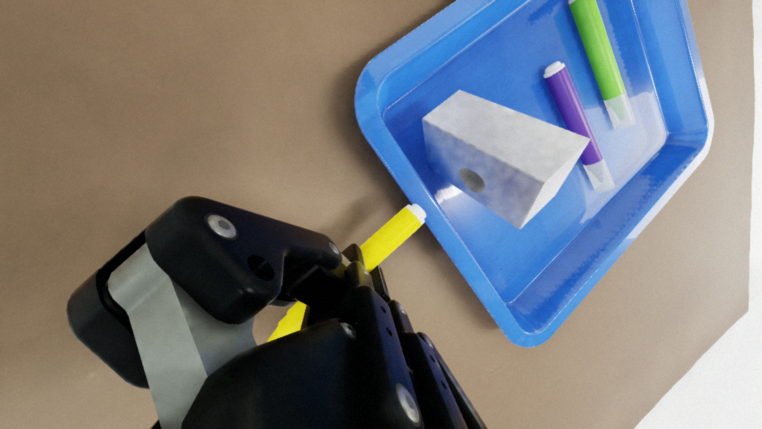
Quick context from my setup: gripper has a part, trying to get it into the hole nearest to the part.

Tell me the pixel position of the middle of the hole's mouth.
(471, 180)
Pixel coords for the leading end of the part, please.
(421, 209)
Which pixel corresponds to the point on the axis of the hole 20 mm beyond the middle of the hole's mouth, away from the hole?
(449, 200)
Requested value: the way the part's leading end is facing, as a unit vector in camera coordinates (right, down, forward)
[0.75, -0.66, 0.05]
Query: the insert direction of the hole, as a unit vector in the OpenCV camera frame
[0.76, -0.63, 0.16]
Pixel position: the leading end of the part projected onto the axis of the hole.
(428, 218)
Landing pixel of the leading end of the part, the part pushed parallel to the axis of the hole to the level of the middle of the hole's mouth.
(464, 172)
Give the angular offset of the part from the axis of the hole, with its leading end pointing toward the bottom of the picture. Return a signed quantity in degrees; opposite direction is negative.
-1
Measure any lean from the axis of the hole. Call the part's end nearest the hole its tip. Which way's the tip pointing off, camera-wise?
Toward the camera.
